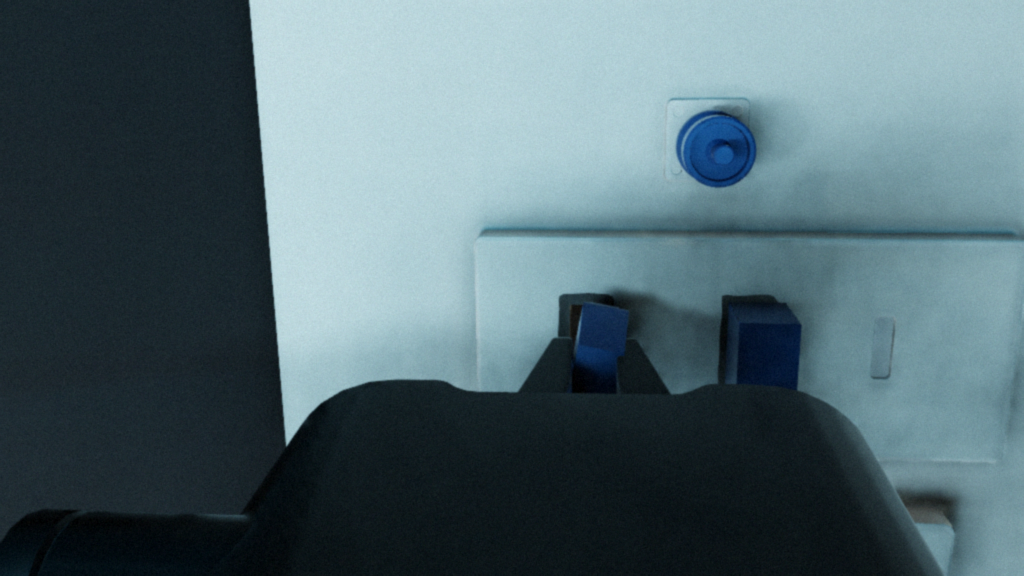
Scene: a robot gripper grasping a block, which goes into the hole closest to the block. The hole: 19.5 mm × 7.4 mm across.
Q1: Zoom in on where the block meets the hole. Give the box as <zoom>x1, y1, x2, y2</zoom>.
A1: <zoom>510, 280, 690, 460</zoom>
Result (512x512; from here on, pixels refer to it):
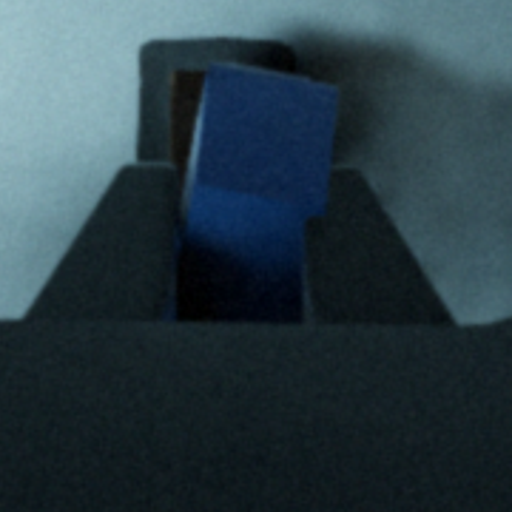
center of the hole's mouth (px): (215, 188)
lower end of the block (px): (245, 183)
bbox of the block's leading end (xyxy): [181, 61, 310, 303]
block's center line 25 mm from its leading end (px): (245, 263)
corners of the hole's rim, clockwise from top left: (168, 68), (263, 70), (261, 305), (168, 303)
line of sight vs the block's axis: 13 deg
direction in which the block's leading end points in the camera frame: [0.09, -0.15, 0.98]
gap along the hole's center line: 1.4 mm
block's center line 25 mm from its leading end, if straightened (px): (239, 296)
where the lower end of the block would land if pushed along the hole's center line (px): (245, 177)
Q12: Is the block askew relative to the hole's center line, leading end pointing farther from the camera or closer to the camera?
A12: farther
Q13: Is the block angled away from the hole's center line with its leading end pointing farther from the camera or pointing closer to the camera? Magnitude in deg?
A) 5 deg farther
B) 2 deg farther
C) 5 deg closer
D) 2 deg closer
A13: A
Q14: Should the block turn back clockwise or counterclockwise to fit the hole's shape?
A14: counterclockwise
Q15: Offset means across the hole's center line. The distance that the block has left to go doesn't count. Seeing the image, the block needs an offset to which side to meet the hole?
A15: The left
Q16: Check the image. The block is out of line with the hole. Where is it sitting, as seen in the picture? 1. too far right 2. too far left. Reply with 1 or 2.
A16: 1
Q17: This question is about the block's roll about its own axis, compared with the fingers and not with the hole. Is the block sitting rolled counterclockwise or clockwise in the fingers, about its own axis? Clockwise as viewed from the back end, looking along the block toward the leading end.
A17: clockwise
